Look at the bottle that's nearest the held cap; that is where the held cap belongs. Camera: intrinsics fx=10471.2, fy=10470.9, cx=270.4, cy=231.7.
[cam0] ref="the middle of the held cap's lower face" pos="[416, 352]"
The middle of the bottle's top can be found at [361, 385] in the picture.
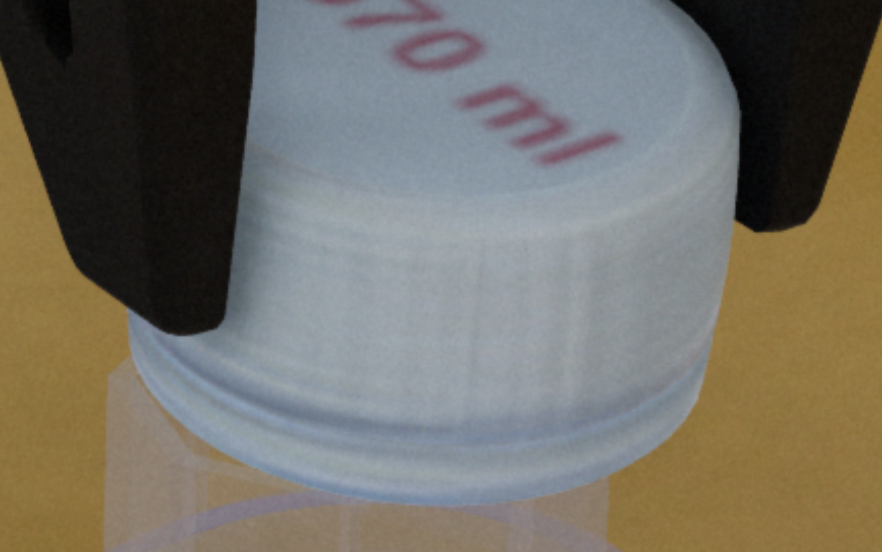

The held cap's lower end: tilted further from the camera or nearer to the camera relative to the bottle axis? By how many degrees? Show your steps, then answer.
If it were straight, the held cap would be seen about 63° from end-on
It's seen about 58° from end-on
Its upper end leans 63 - 58 = 5° nearer to the camera, so its lower end points further from the camera
Answer: Further, 5°
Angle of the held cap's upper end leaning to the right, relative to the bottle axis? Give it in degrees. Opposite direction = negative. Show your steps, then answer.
Lower end at [416, 352]
10 mm back along its center line: [428, 197]
If it were straight, that would be at [421, 189]
The difference has a component of 7.6 px to the right
At about 18.29 px/mm, that's 7.6 / 18.29 = 0.4 mm
Its upper end leans asin(0.4 / 10) = 2° that way, so its lower end points to the left
Answer: 2
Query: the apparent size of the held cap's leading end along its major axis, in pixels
581 px
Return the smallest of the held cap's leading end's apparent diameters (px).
308 px
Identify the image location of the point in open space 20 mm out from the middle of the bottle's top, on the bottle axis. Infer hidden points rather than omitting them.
[370, 58]
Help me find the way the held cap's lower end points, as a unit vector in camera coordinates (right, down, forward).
[-0.06, 0.85, 0.52]
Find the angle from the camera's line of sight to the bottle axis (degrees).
63°
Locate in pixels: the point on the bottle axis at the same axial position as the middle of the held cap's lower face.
[362, 354]
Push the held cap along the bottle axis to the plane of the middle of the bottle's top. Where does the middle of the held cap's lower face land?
[415, 383]
